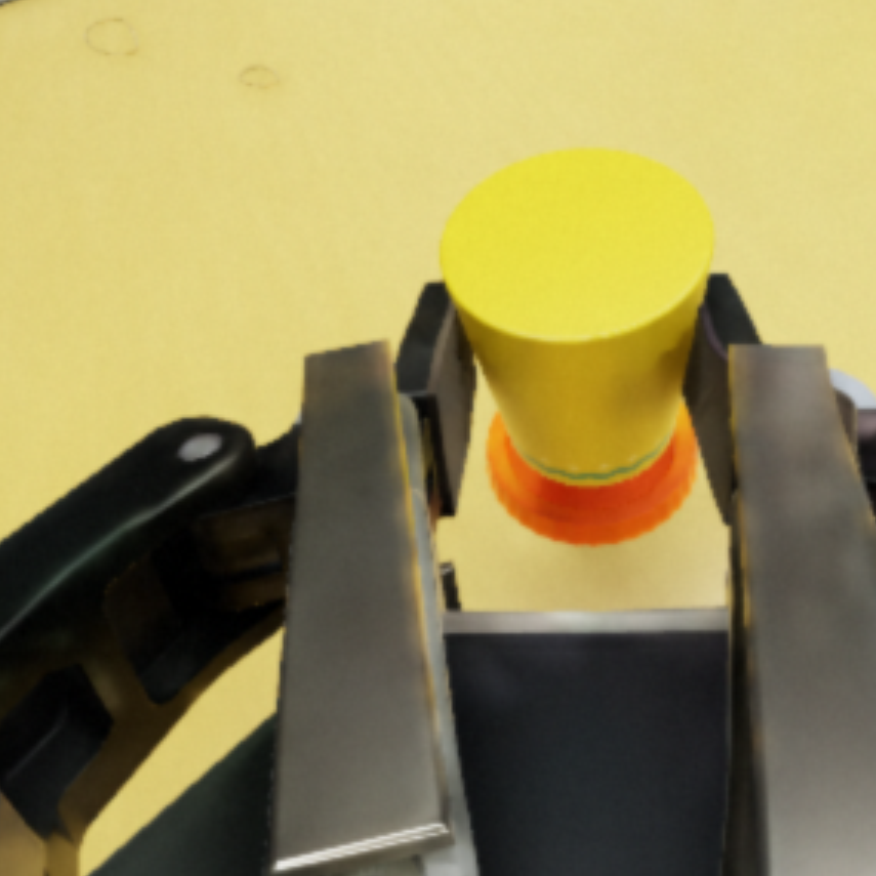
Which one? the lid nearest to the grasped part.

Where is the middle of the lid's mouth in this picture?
(589, 436)
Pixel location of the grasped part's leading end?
(590, 413)
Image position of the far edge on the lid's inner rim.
(586, 373)
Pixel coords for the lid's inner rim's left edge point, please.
(505, 439)
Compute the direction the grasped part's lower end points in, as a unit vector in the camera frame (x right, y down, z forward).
[0.12, 0.56, 0.82]
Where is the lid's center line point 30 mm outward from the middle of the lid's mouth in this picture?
(585, 344)
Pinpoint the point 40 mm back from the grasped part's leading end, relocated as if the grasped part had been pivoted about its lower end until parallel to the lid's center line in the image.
(583, 259)
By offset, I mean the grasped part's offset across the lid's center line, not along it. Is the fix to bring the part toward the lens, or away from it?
Away from the lens, 9 mm.
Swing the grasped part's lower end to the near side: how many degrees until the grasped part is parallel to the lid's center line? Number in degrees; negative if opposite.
6
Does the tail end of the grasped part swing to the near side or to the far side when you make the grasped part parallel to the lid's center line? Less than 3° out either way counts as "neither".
far side
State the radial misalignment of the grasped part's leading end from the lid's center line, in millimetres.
9 mm
